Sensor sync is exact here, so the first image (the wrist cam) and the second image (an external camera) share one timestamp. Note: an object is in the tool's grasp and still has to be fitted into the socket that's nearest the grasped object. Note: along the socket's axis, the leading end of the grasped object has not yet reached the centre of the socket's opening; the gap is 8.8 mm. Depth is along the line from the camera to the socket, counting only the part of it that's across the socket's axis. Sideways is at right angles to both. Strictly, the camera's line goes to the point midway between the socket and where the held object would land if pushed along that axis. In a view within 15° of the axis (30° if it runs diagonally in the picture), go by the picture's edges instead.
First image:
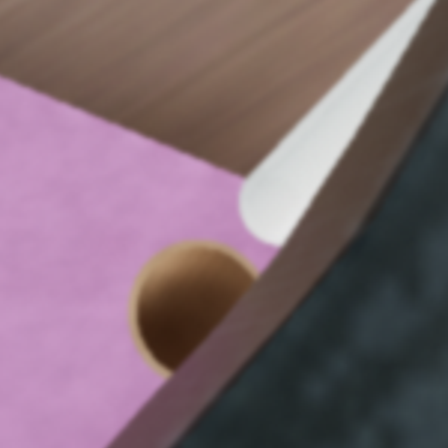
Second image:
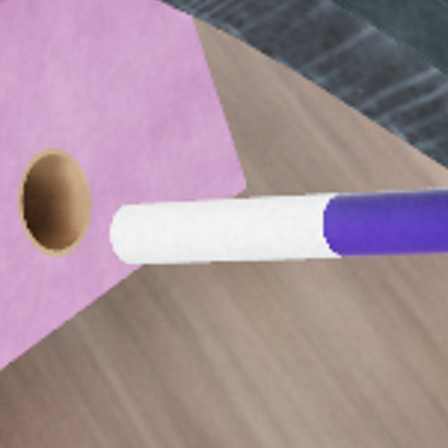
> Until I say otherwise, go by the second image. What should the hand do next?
Tilt the object's rear end 5° away from the camera, pivoting on its leading end. Move the object 3.3 mm up in the image. Then push it straight in.
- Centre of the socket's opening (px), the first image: (201, 311)
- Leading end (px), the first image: (276, 205)
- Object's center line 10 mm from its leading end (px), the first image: (346, 133)
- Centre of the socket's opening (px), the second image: (55, 202)
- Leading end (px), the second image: (132, 234)
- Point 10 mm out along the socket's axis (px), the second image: (135, 197)
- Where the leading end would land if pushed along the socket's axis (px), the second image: (61, 237)
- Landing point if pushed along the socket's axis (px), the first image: (226, 272)

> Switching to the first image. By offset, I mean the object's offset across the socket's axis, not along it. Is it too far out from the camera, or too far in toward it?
Too far out from the camera, 3.3 mm.

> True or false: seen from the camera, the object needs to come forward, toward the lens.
True
